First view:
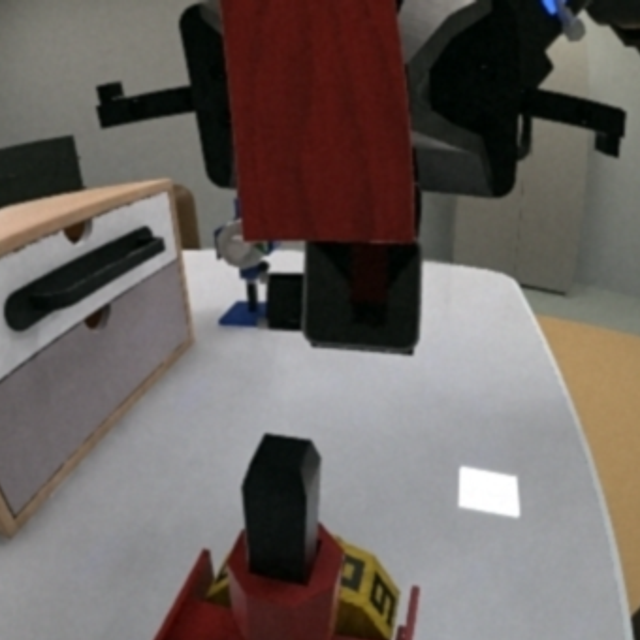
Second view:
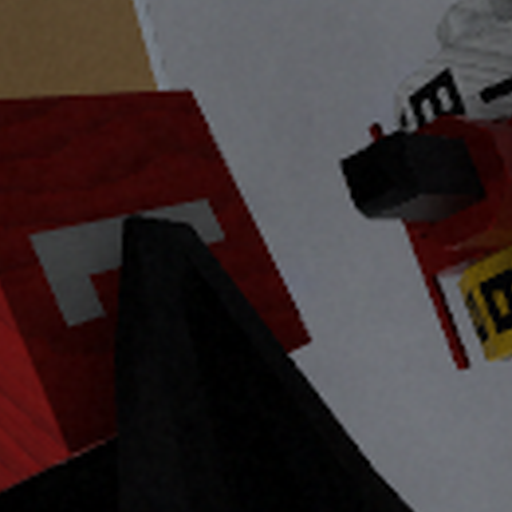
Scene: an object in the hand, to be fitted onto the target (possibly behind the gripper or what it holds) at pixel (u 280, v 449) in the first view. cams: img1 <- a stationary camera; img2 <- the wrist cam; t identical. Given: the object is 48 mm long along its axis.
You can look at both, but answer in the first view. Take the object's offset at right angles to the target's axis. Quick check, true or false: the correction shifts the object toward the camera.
True
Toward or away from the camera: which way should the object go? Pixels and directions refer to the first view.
Toward the camera
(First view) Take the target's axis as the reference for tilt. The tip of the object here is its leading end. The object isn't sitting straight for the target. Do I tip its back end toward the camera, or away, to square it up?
Toward
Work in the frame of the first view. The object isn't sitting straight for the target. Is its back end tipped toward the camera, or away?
Away
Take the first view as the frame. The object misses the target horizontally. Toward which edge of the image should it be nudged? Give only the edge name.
left
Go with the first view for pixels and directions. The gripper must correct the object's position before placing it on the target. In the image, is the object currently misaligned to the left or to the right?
To the right
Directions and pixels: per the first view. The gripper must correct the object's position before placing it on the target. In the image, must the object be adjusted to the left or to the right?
To the left
